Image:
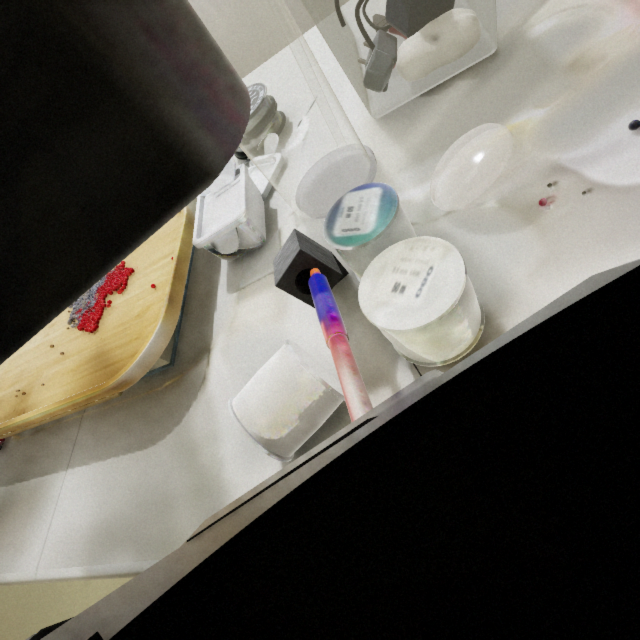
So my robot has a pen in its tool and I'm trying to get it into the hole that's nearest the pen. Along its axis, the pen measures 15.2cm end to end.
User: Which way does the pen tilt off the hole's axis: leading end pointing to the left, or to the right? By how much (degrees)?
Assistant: left, 1°

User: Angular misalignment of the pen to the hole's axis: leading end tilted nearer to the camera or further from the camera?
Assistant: nearer

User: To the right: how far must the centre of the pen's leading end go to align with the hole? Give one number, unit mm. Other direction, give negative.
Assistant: -5

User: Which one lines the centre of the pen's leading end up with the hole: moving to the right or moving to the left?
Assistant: left

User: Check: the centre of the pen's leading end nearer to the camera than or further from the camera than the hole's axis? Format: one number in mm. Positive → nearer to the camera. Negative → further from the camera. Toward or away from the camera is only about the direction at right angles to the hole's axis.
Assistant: 6

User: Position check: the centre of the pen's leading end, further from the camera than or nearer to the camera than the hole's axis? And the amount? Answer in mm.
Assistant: nearer, 6 mm

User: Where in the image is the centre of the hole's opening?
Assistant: (309, 281)

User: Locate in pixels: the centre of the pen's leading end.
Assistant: (314, 271)

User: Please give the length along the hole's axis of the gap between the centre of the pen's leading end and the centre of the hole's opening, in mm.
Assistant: 3 mm

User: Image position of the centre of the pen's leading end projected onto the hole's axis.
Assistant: (309, 283)

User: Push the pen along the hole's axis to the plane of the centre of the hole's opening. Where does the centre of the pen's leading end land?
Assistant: (314, 269)
